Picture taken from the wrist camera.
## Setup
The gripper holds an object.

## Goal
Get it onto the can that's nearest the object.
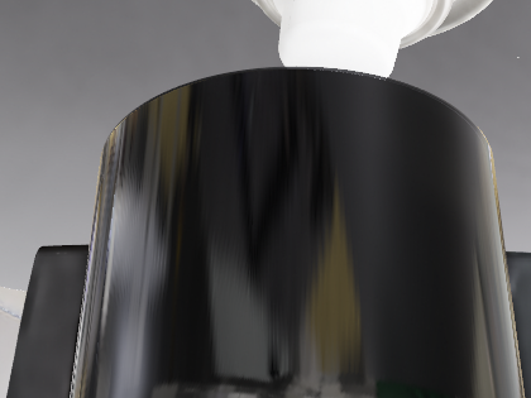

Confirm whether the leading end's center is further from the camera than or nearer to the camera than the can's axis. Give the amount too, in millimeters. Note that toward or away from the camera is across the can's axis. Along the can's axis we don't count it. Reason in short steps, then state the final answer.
Leading end at (295, 182), can at (334, 62)
Gap along the axis ≈ 20.6 mm
Pushed straight on, it lands at (319, 61)
Its miss has a component of 2.4 px further from the camera
Scale that way ≈ 3.88 px/mm
Offset = 2.4 / 3.88 = 0.6 mm
Final answer: 0.6 mm further
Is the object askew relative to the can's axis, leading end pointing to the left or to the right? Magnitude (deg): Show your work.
Leading end at (295, 182)
20 mm back along its center line: (295, 323)
If it were straight, that would be at (266, 322)
The difference has a component of 28.7 px to the right
At about 8.08 px/mm, that's 28.7 / 8.08 = 3.6 mm
Its back end leans asin(3.6 / 20) = 10° that way, so its leading end points to the left
Final answer: 10° left
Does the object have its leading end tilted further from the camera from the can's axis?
yes
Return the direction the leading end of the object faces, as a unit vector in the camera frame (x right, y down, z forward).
[0.02, -0.82, 0.58]
